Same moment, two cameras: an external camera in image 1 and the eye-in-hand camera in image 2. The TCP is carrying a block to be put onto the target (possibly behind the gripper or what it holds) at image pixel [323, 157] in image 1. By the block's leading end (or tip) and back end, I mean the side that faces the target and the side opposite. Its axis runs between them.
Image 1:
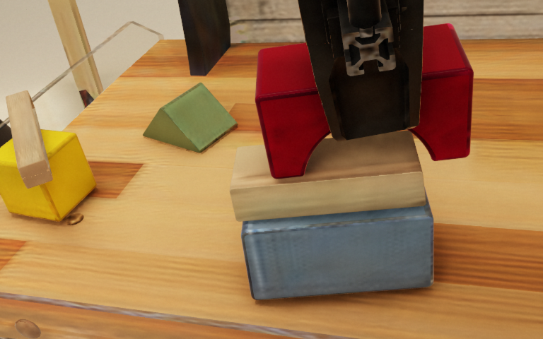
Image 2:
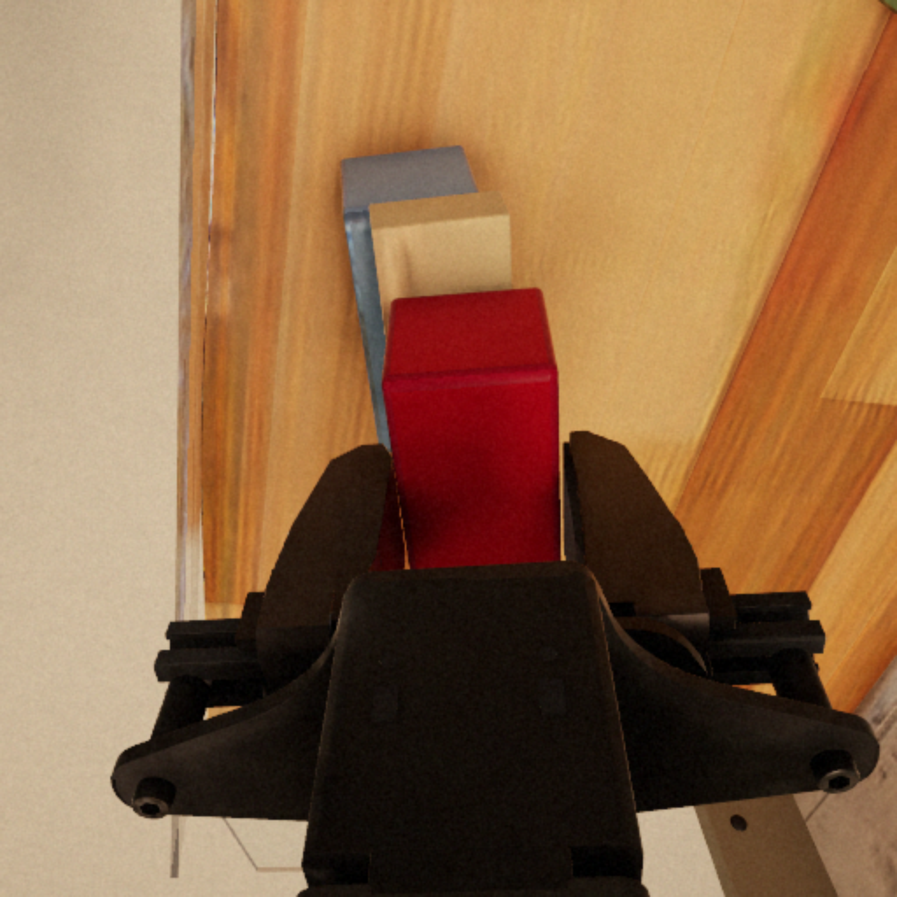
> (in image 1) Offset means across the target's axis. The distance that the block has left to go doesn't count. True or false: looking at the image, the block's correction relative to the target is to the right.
False
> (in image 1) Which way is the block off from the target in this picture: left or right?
right
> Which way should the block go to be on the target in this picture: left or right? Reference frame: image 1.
left
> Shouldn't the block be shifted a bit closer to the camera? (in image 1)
Yes
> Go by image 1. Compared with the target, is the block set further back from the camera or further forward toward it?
Further back
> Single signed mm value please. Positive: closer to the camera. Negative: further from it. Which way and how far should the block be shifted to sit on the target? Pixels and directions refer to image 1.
4.0
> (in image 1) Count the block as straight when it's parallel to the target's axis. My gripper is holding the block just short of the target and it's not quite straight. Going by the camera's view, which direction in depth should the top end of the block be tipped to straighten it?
Away from the camera
